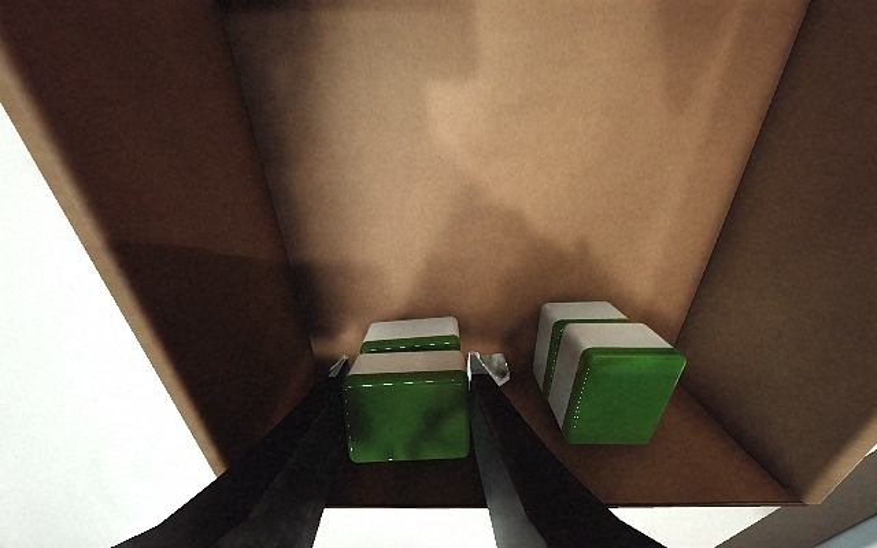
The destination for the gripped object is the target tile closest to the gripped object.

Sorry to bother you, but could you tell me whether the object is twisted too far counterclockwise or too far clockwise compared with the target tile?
Clockwise

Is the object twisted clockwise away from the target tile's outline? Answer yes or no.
Yes

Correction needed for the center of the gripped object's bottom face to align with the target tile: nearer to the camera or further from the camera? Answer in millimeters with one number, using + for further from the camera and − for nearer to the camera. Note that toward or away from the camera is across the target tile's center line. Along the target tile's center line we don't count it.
0.2

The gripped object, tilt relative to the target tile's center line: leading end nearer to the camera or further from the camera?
Further

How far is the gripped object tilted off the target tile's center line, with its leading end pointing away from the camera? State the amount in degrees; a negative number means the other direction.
12
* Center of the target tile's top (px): [413, 375]
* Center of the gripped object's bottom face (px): [412, 385]
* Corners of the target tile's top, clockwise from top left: [357, 349], [459, 342], [463, 399], [372, 404]
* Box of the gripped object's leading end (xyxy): [357, 348, 463, 420]
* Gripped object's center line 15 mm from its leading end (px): [409, 409]
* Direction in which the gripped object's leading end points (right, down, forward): [-0.02, -0.20, 0.98]
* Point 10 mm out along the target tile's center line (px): [410, 393]
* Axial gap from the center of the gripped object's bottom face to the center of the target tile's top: 5.7 mm
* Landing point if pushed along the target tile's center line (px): [413, 375]
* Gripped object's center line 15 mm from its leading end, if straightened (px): [408, 416]
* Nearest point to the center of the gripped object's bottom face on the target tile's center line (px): [411, 385]
